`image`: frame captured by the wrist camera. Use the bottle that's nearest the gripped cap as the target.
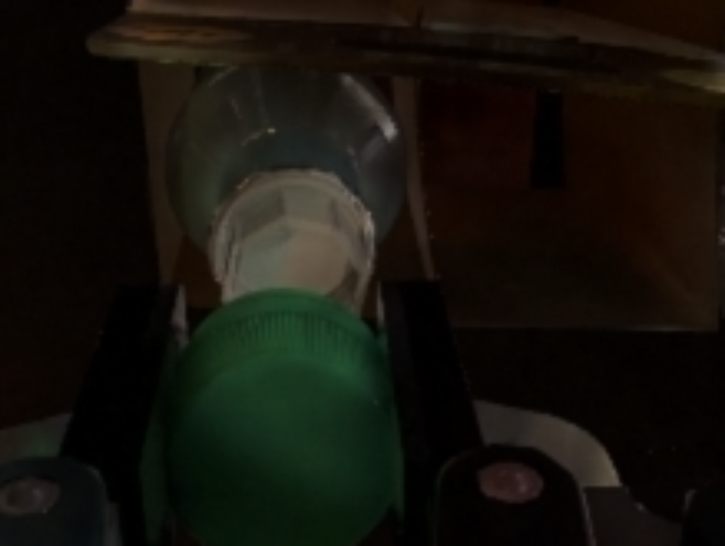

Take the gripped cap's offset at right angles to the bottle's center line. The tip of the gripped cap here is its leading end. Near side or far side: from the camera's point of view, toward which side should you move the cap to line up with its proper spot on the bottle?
Near side

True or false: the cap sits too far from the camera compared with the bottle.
True

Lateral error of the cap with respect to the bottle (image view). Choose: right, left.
Left

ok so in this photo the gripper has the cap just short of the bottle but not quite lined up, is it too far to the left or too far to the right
too far to the left
